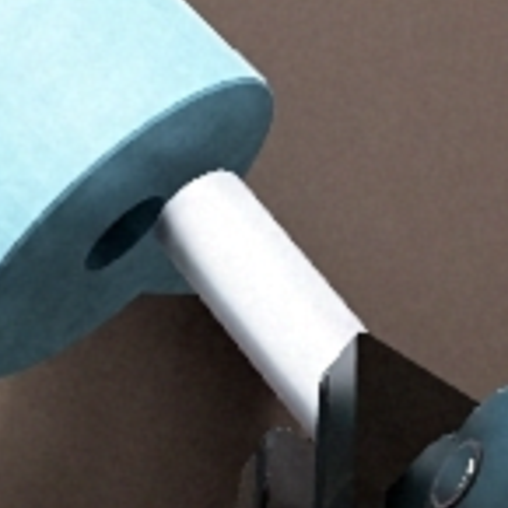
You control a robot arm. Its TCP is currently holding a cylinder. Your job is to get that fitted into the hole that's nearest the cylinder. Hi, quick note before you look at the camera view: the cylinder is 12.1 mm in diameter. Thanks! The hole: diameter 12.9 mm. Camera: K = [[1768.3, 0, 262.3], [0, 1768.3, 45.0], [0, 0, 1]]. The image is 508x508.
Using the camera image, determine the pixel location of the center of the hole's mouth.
[124, 233]

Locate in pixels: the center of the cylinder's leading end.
[195, 206]

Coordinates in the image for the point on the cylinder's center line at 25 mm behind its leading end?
[321, 361]

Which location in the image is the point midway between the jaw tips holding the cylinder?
[378, 448]

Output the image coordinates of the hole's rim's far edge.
[135, 244]

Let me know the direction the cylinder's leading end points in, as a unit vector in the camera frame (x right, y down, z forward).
[-0.58, -0.65, 0.50]

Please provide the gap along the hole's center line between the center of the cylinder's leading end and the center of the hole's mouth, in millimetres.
6 mm

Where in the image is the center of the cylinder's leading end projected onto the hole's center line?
[158, 270]

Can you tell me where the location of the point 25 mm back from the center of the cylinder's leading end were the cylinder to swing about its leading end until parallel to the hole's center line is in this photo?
[341, 358]

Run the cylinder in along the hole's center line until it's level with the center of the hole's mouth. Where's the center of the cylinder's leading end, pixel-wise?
[159, 169]

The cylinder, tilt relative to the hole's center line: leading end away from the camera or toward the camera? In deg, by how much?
Away, 11 degrees

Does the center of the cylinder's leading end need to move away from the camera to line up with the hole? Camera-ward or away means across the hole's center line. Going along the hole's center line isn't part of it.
Yes

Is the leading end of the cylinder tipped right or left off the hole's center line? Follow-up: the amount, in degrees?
Right, 4 degrees
